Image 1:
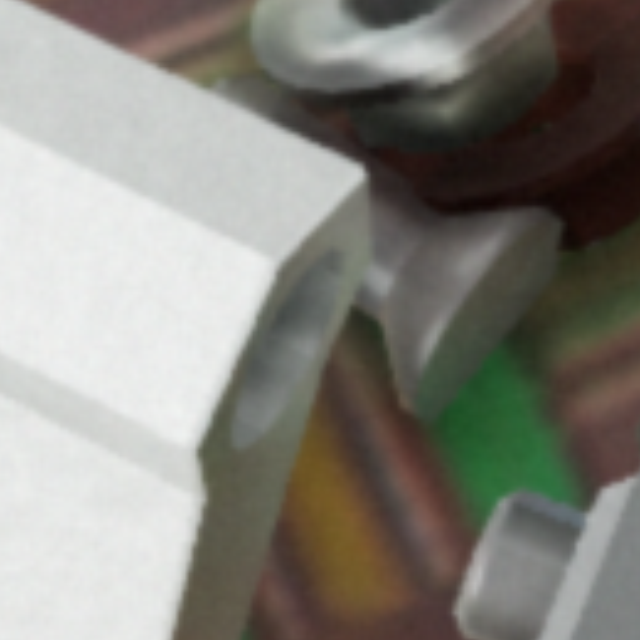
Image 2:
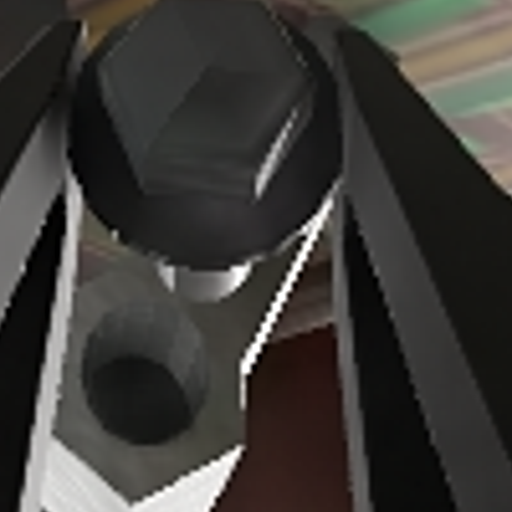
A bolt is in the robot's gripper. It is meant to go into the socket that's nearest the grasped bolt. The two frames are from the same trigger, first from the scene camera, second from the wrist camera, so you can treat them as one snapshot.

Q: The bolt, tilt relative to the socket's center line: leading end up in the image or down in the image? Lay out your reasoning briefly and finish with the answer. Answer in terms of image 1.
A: Leading end at (479, 555)
10 mm back along its center line: (624, 615)
If it were straight, that would be at (618, 626)
The difference has a component of 12.3 px up in the image
At about 15.88 px/mm, that's 12.3 / 15.88 = 0.8 mm
Its tail end leans asin(0.8 / 10) = 5° that way, so its leading end points down in the image
Answer: Down
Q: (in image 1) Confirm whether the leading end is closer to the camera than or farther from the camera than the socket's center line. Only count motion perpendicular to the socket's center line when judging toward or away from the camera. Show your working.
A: Image 1: leading end at (479, 555), socket at (288, 349)
Image 2: leading end at (202, 253), socket at (145, 369)
Let g be the gap along the axis, d the offset away from image 1's camera, and s the offset downward in image 1
s ≈ 6.2 mm
In image 1 it looks 16.9 mm out along the axis: 0.97 g + 0.24 d = 16.9
In image 2 it looks 11.5 mm out along the axis: 0.26 g + 0.85 d + 0.47 s = 11.5
Solving: g = 16.1 mm, d = 5.2 mm
Answer: Farther
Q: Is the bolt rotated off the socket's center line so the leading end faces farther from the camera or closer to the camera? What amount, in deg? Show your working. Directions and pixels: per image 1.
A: If it were straight, the bolt would be seen about 81° from end-on
It's seen about 86° from end-on
Its tail end leans 86 - 81 = 5° farther from the camera, so its leading end points closer to the camera
Answer: Closer, 5°
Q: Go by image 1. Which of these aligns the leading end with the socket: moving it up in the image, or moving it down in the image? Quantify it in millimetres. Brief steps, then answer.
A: Leading end at (479, 555), socket at (288, 349)
Gap along the axis ≈ 16.1 mm
Pushed straight in, it lands at (262, 444)
Its miss has a component of 96.5 px down in the image
Scale that way ≈ 15.55 px/mm
Offset = 96.5 / 15.55 = 6.2 mm
Answer: Up, 6.2 mm
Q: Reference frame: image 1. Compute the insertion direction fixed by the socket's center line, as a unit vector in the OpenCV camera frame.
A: [-0.88, -0.41, 0.25]
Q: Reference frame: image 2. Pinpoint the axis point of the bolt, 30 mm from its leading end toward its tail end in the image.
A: (206, 104)
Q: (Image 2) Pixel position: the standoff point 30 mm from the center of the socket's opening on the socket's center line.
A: (169, 273)
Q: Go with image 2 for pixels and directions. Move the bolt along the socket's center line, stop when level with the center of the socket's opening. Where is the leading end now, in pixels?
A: (187, 304)
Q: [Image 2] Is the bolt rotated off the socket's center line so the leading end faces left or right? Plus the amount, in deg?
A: Right, 6°
